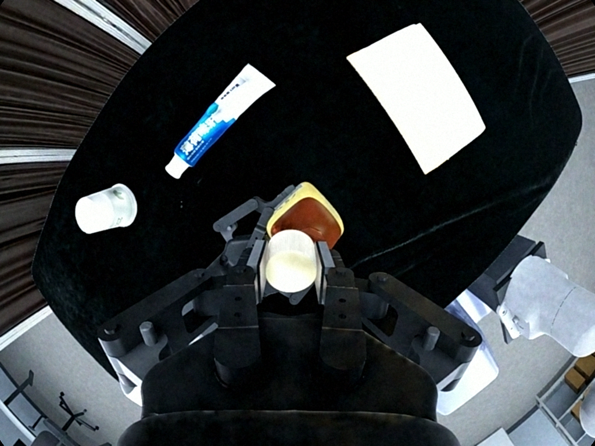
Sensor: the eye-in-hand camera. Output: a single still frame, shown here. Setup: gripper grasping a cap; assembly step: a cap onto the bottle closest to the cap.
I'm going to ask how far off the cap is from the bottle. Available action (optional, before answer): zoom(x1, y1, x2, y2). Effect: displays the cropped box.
zoom(210, 180, 350, 320)
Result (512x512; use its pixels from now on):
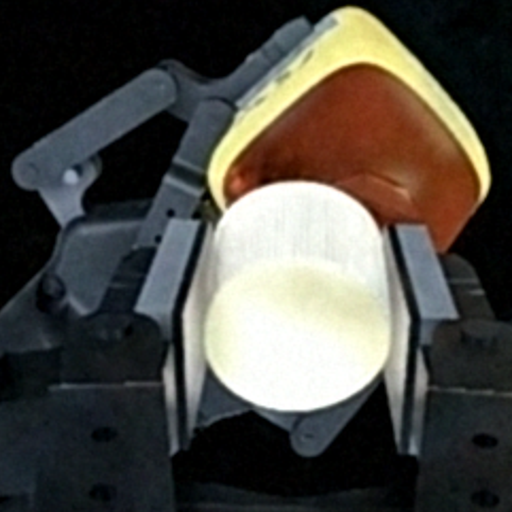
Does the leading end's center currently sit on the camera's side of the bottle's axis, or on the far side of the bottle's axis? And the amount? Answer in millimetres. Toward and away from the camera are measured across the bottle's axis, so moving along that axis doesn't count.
3.5 mm to the camera's side
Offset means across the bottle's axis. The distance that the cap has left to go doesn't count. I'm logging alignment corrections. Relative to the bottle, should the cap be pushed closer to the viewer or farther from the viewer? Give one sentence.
It should be pushed farther from the viewer.
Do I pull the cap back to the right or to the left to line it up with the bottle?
right
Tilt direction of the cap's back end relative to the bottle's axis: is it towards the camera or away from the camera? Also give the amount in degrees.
13° away
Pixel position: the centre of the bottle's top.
(367,265)
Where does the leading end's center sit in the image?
(299,257)
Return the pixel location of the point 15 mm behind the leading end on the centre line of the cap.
(298,304)
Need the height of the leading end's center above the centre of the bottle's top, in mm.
4.5
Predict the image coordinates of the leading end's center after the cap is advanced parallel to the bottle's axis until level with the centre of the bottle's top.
(299,249)
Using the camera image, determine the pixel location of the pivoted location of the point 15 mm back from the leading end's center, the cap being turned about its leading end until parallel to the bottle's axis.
(296,286)
